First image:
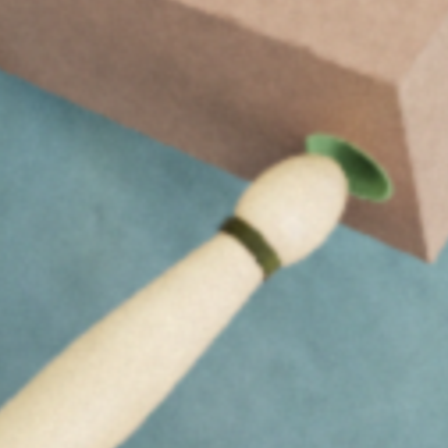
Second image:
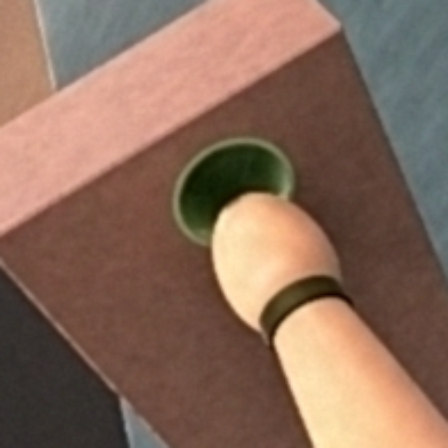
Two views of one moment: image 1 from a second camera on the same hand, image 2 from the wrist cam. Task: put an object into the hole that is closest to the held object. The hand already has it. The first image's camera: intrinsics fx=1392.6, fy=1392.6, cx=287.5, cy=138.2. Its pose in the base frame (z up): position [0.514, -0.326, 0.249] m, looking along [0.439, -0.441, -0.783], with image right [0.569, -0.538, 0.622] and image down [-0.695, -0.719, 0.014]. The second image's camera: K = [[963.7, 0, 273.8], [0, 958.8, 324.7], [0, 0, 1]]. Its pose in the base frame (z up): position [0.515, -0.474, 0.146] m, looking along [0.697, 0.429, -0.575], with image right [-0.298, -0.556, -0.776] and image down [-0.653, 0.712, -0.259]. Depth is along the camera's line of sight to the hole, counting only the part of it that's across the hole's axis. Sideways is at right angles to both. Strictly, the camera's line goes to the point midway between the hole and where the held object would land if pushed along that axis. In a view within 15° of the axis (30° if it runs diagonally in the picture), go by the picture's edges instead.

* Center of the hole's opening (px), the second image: x=234, y=195
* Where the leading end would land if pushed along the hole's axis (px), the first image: x=338, y=163
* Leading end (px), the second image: x=241, y=208
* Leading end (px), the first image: x=336, y=166
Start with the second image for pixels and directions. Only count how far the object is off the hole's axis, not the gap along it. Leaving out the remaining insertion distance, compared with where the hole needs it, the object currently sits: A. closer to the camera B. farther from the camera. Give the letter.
B
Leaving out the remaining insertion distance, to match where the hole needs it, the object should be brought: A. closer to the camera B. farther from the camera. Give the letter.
A
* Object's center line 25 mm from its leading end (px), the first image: x=222, y=273
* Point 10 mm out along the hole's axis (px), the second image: x=260, y=237
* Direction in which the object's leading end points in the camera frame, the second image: [-0.41, -0.72, 0.55]
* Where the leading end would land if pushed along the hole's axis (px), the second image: x=239, y=205
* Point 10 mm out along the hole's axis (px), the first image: x=314, y=216
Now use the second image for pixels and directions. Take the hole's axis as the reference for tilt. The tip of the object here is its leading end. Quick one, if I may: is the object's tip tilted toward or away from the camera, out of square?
Toward
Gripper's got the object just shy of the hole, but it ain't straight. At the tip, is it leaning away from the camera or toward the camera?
Toward
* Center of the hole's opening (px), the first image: x=348, y=167
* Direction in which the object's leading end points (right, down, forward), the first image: [0.70, -0.64, 0.31]
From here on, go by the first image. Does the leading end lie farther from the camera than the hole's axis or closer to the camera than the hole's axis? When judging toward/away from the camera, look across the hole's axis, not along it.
Farther
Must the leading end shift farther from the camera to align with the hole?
No
